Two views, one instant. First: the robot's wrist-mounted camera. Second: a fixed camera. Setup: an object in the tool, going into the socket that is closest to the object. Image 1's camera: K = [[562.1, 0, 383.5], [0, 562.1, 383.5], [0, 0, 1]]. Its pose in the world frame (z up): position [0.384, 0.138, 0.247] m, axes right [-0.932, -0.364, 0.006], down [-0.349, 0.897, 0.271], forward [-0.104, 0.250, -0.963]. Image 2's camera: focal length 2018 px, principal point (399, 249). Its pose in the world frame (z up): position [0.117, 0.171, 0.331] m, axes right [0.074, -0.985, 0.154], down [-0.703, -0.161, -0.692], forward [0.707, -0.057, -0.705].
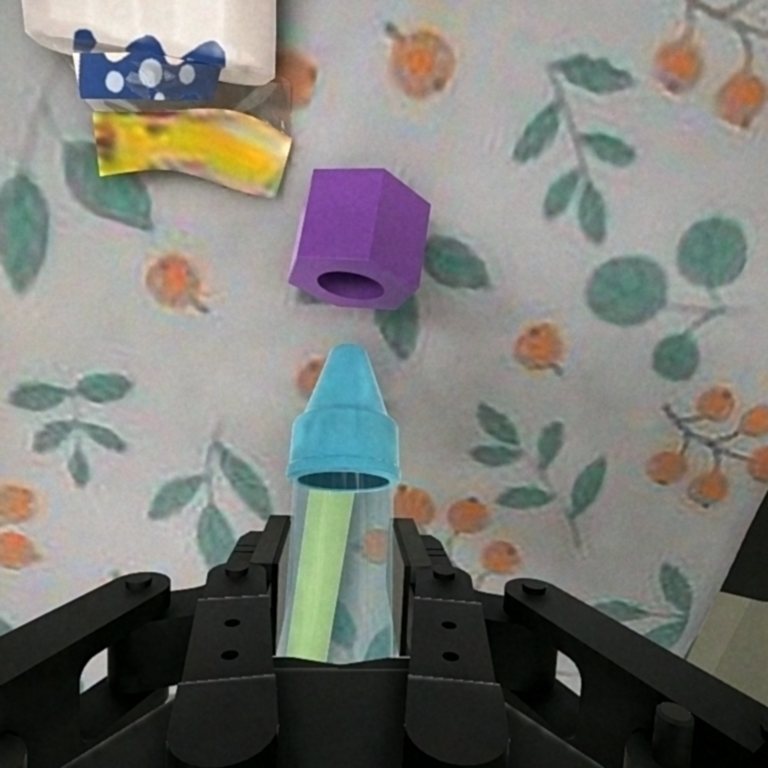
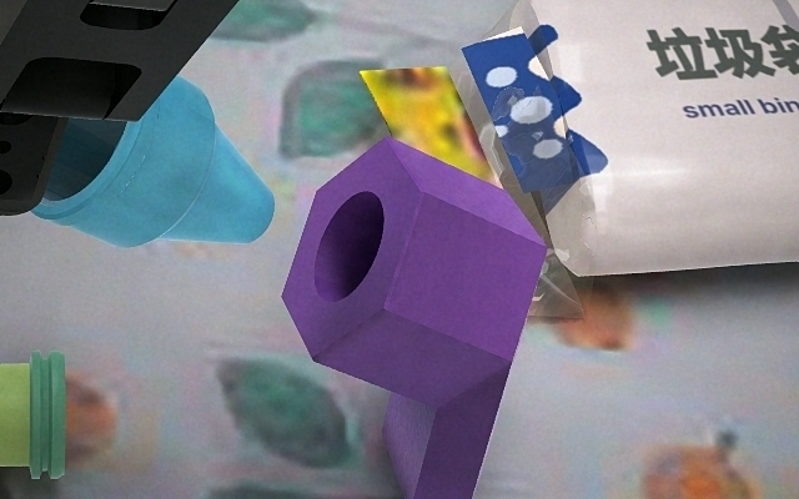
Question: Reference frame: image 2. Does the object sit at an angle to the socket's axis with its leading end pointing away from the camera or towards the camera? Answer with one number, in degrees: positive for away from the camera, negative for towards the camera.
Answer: 12

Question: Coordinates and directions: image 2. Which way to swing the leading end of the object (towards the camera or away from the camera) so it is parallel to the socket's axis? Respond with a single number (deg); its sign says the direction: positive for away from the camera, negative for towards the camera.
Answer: -12

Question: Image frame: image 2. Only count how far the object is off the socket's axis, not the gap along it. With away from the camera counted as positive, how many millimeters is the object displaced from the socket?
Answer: -2.3 mm

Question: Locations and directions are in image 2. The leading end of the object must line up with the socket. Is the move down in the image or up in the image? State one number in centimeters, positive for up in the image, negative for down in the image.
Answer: 0.16

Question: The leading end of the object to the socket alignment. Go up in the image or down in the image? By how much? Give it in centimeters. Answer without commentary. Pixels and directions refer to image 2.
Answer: 0.16 cm up
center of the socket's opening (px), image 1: (350, 286)
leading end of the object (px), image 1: (348, 350)
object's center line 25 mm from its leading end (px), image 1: (345, 425)
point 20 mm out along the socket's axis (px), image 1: (340, 344)
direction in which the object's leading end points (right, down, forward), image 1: [0.01, -0.93, 0.37]
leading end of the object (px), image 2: (255, 216)
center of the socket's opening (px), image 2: (348, 246)
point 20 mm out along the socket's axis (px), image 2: (260, 209)
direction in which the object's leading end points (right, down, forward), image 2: [0.66, 0.35, 0.67]
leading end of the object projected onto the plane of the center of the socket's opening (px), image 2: (350, 256)
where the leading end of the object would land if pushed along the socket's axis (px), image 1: (359, 287)
